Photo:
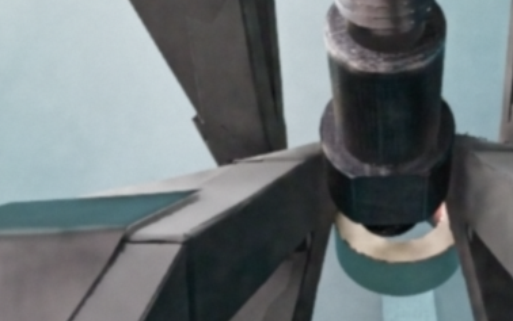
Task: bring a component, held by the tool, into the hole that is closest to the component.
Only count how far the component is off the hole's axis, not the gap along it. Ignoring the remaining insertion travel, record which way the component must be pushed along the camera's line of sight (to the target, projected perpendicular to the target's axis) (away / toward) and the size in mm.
Away, 4.2 mm
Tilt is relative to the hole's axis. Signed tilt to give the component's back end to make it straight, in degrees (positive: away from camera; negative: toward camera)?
+14°
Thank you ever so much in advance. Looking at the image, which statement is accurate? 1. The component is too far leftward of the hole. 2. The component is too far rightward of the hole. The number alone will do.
1
